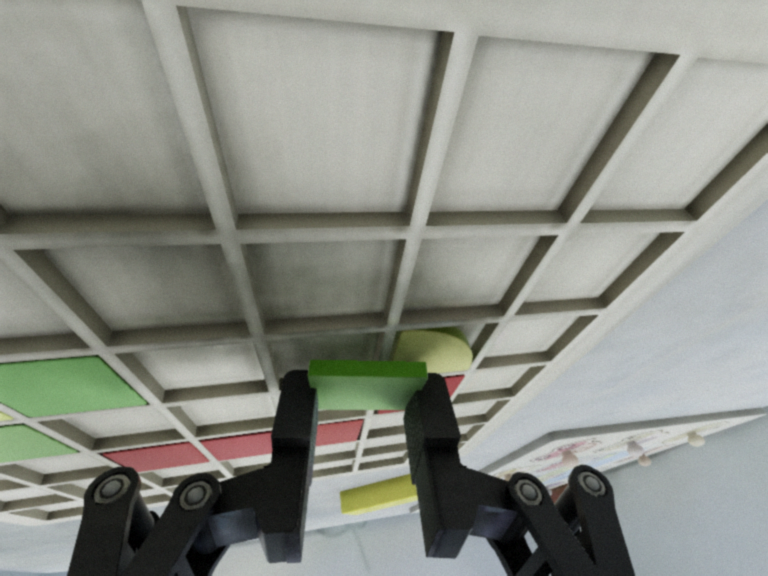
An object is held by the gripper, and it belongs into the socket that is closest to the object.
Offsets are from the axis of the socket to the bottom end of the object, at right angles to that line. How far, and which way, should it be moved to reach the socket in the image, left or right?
9.0 mm left
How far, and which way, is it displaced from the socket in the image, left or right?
9.0 mm right
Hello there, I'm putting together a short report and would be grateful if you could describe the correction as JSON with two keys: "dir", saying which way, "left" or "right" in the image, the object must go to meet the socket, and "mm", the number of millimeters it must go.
{"dir": "left", "mm": 9.0}
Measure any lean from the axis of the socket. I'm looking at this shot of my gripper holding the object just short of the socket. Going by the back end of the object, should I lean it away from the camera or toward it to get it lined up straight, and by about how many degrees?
Toward the camera, 4.4°
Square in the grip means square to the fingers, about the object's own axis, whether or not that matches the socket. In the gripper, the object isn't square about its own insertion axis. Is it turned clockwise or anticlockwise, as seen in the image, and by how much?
anticlockwise, 1.7°
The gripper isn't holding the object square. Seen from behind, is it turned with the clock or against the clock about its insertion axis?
It's turned against the clock.
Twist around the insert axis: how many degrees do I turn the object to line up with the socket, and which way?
2.0°, clockwise
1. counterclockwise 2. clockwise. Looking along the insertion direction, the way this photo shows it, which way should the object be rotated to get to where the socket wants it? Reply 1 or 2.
2
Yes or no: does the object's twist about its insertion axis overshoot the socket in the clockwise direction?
No
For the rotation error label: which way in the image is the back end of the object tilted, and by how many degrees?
Left, 8.5°
